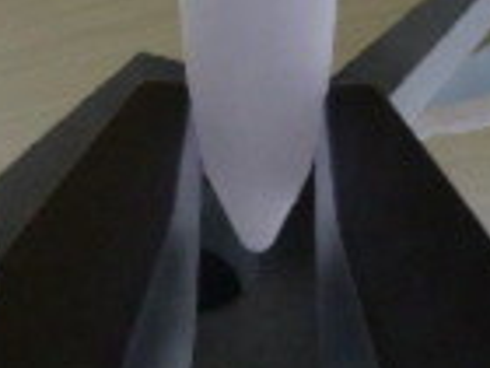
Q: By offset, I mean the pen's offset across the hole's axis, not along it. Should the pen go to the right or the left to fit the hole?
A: It should go to the left.
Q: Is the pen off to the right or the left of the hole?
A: It's off to the right.
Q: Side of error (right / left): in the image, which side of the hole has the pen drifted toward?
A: Right
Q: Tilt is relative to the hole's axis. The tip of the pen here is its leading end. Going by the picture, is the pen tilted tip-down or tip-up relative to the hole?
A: tip-down
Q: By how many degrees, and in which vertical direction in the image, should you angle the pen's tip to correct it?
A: 16° up
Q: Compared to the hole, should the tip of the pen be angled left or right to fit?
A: Left.
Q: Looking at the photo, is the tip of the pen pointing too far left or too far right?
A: It's pointing too far right.
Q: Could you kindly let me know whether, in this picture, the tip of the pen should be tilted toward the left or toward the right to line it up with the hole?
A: The tip should be tilted toward the left.
